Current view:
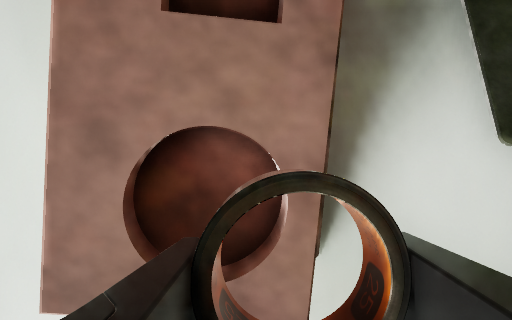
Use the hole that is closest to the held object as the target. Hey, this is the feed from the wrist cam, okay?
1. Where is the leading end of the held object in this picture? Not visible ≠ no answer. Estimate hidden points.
(291, 255)

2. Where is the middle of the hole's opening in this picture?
(206, 207)

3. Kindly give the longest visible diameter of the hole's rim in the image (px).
165

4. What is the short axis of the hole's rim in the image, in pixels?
158

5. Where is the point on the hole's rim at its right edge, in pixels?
(288, 206)

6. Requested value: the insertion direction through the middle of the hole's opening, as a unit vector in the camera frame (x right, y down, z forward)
[-0.06, -0.12, 0.99]

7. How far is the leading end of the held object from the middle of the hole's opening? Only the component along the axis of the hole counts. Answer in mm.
Can't tell exactly when looking along the axis: about 18 to 33 mm. A look from the side would help.

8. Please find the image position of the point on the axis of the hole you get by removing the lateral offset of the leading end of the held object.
(201, 229)

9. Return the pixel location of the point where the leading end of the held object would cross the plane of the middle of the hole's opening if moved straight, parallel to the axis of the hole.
(281, 229)

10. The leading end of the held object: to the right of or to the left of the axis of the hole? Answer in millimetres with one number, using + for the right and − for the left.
24

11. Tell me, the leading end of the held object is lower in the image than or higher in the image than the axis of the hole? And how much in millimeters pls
8 mm lower

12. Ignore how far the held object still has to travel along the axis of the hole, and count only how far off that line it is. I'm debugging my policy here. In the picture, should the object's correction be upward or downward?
Upward

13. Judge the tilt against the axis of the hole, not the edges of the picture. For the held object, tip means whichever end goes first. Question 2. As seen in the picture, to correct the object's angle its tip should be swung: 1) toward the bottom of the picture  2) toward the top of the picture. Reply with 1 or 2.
2

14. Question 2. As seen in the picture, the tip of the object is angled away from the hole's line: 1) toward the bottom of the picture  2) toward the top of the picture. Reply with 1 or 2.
1
